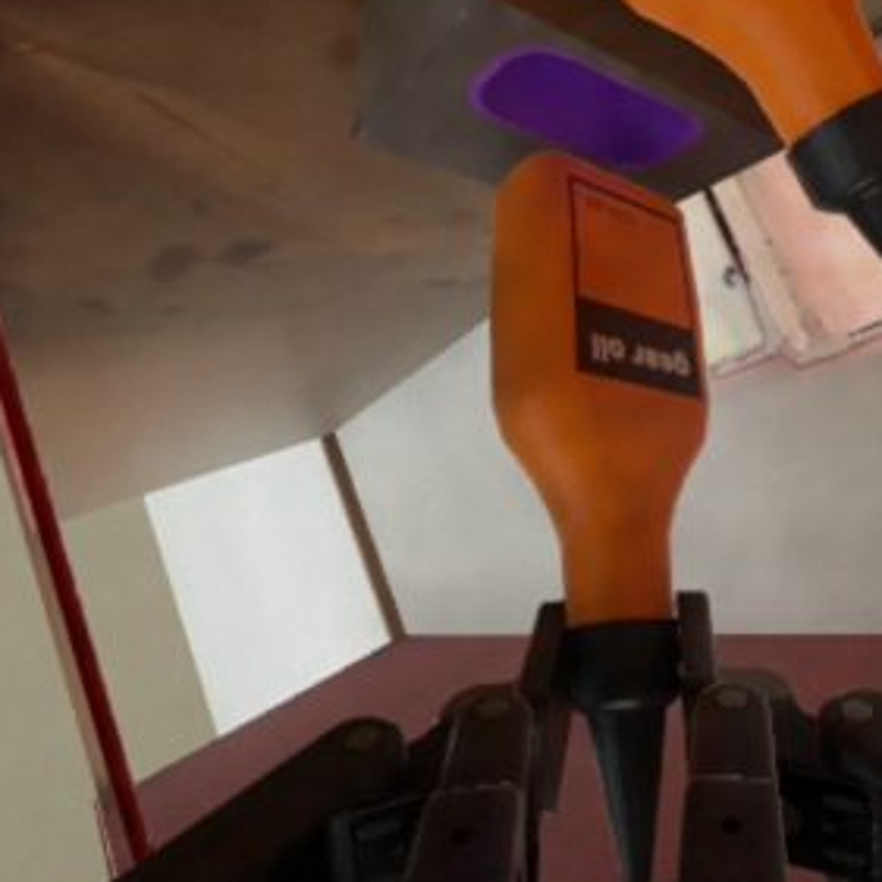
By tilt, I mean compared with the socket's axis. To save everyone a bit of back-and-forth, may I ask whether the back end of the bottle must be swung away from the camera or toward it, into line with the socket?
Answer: Away
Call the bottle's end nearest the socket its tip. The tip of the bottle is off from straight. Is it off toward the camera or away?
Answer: away
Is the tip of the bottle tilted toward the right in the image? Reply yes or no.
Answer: no
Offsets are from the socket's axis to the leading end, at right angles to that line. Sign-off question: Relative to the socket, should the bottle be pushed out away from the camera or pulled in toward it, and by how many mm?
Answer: In toward the camera, 24.5 mm
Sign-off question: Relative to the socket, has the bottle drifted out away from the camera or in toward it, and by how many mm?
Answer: Out away from the camera, 24.5 mm
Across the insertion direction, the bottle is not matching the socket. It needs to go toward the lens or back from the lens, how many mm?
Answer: Toward the lens, 24.5 mm.
